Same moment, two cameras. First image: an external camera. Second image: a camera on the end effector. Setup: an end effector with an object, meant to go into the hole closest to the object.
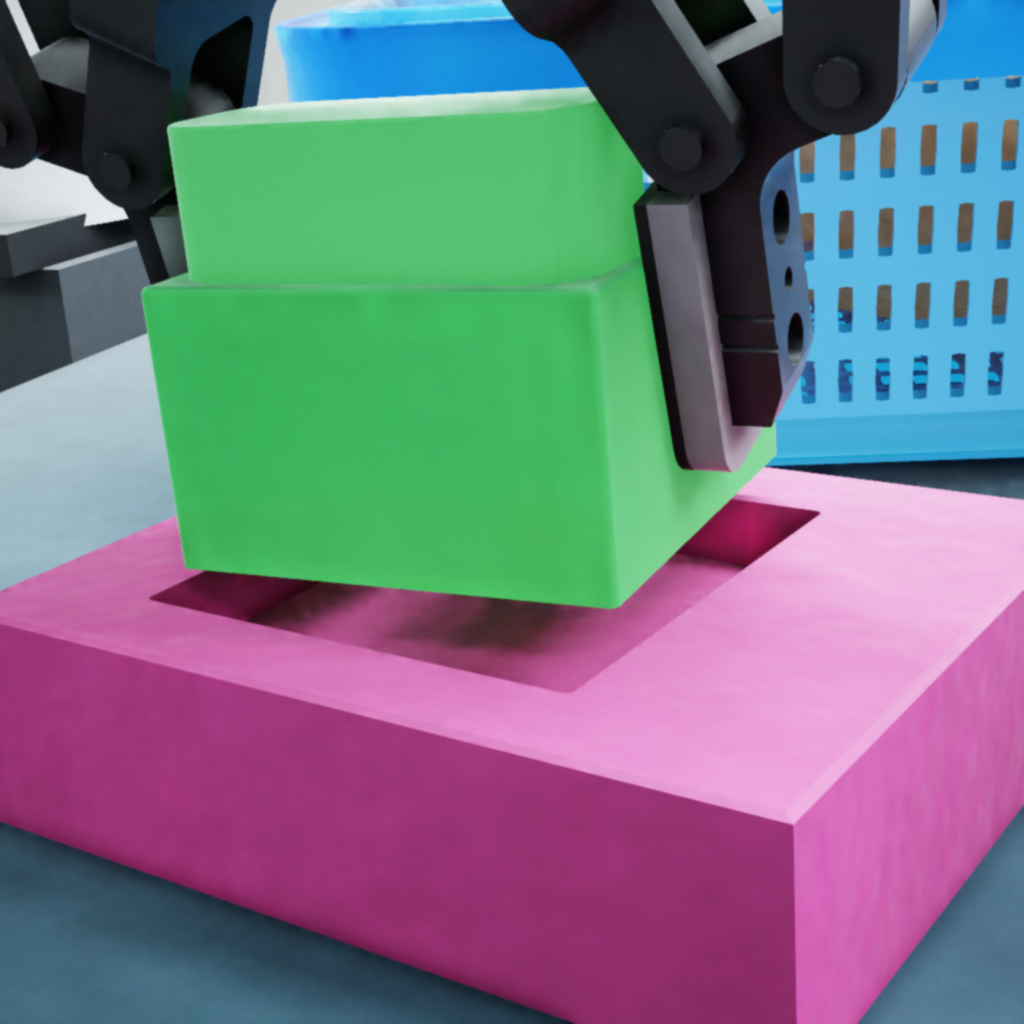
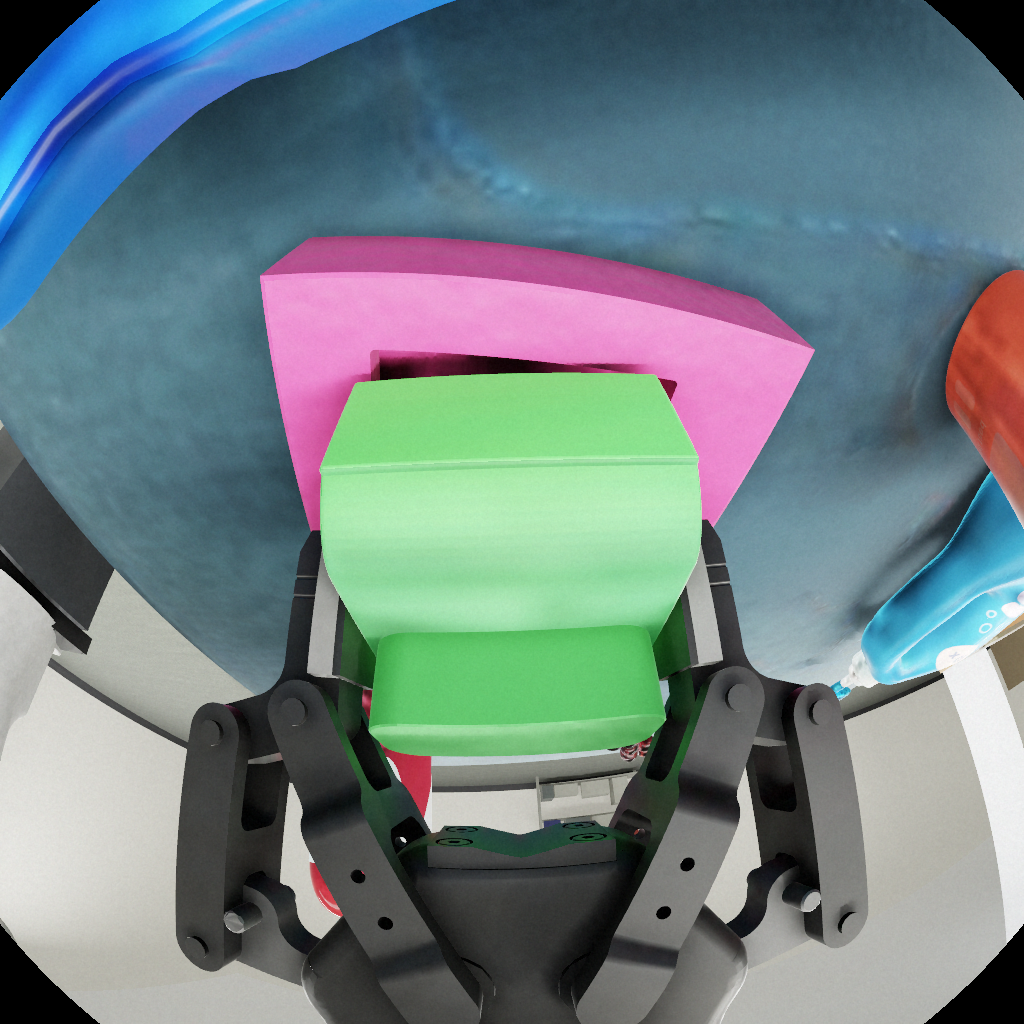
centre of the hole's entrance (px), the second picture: [510, 478]

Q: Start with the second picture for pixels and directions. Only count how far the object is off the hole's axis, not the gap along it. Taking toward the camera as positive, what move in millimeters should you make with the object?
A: -2.8 mm

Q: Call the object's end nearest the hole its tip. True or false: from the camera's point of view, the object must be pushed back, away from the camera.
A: True
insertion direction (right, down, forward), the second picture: [-0.06, -0.73, 0.68]
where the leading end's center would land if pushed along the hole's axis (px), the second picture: [507, 470]
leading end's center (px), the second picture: [508, 486]
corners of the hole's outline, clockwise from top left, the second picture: [369, 349], [678, 381], [599, 561], [385, 552]
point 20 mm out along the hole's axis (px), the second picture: [515, 539]

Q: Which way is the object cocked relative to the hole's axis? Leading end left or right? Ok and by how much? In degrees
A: right, 1°
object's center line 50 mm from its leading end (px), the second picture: [516, 687]
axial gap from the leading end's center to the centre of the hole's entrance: 5.8 mm
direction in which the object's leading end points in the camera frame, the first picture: [0.09, 0.94, 0.32]
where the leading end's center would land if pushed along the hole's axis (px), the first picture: [498, 546]
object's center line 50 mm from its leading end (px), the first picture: [460, 144]

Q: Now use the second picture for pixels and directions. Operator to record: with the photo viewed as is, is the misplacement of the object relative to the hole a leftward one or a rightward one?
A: Leftward
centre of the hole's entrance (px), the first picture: [494, 554]

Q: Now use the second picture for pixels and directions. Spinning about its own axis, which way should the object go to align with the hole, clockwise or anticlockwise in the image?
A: It should go clockwise.

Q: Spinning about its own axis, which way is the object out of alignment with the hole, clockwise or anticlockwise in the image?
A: It's out anticlockwise.
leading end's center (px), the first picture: [495, 507]
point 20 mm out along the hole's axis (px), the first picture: [484, 415]
